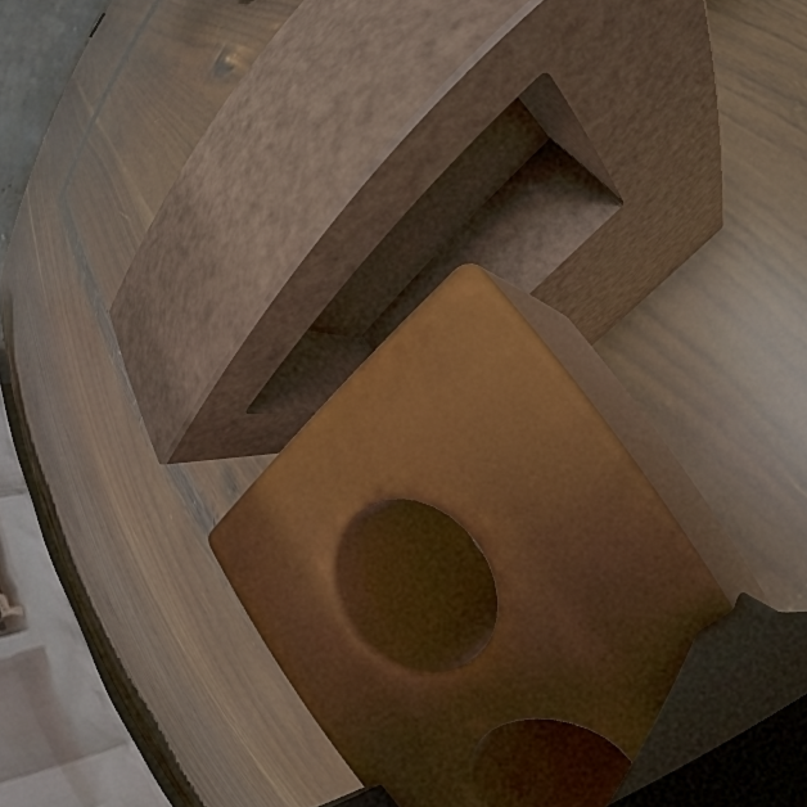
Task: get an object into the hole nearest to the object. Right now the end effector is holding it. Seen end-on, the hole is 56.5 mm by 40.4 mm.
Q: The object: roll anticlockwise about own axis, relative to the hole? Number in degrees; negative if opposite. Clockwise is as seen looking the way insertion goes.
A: -1

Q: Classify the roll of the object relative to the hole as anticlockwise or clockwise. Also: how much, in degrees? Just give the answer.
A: 1° clockwise

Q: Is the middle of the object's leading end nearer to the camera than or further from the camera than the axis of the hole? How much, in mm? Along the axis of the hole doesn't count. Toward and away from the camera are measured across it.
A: 4.0 mm further

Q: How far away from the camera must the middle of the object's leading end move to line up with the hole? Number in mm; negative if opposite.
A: -4.0

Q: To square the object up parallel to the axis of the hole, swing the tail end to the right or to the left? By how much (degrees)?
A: 0°

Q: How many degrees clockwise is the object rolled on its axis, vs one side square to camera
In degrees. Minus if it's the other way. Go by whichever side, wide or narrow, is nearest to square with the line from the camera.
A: -29

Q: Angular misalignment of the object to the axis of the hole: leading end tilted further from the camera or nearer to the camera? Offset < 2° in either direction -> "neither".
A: Nearer

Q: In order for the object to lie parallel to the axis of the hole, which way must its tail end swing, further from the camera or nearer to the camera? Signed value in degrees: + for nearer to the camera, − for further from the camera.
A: +4

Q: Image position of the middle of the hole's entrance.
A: (455, 289)

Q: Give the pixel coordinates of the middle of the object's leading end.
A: (388, 417)

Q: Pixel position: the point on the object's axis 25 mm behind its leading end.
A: (487, 561)

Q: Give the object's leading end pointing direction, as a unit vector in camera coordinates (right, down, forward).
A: [-0.56, -0.80, 0.23]

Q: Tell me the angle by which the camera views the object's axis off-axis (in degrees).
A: 73

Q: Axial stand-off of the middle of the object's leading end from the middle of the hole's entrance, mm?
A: 8.5 mm

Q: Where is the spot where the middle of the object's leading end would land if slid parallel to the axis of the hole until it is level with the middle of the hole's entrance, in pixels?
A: (360, 373)

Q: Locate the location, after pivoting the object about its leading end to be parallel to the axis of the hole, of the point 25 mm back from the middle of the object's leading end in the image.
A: (485, 563)

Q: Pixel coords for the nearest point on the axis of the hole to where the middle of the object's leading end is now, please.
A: (490, 331)
